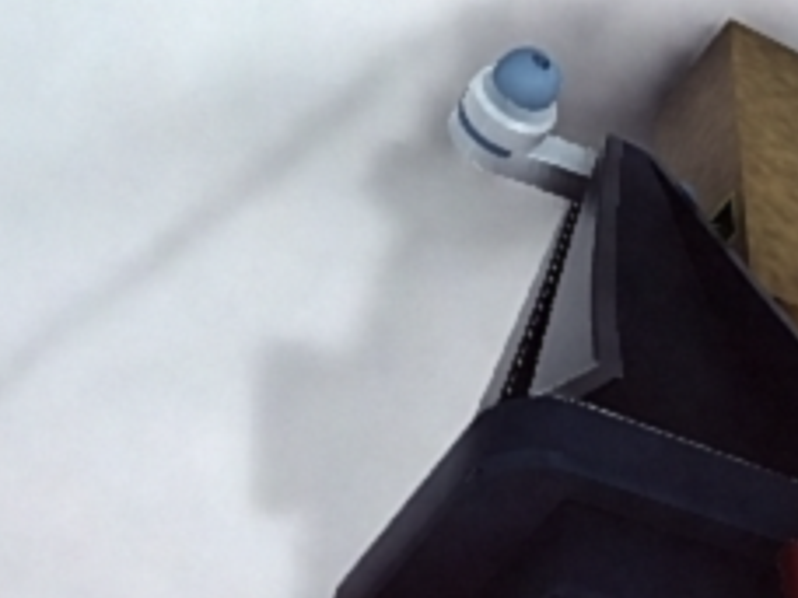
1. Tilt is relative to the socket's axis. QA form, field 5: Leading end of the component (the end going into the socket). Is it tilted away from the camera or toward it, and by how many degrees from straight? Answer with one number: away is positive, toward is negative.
3°
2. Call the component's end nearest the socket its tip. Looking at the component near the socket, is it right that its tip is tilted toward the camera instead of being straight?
No
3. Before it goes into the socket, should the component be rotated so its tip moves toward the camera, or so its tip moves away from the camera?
It should be rotated so its tip moves toward the camera.
